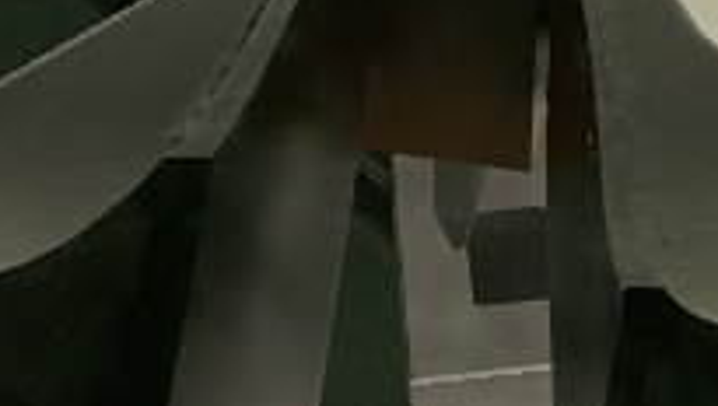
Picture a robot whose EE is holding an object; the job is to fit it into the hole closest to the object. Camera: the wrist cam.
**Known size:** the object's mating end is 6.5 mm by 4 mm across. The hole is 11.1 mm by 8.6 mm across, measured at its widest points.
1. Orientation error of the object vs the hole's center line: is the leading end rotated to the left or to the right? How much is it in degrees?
left, 1°
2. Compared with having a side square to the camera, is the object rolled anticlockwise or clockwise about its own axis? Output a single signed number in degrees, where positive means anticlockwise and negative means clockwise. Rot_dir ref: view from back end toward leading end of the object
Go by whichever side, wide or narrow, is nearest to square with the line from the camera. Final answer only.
-11
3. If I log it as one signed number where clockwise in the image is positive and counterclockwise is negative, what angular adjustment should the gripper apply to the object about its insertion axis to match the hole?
-16°
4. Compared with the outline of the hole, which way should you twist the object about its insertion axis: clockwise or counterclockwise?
Twist it counterclockwise.
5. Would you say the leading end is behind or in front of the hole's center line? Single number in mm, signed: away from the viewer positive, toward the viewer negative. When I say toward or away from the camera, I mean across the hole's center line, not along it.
0.2
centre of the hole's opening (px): (510, 255)
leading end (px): (460, 235)
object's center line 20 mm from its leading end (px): (460, 106)
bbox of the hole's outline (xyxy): [462, 205, 560, 307]
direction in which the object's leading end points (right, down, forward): [-0.03, 0.75, 0.66]
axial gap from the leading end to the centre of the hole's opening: 3.3 mm
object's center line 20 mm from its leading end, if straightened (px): (456, 106)
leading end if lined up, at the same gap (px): (510, 235)
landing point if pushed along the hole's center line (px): (460, 254)
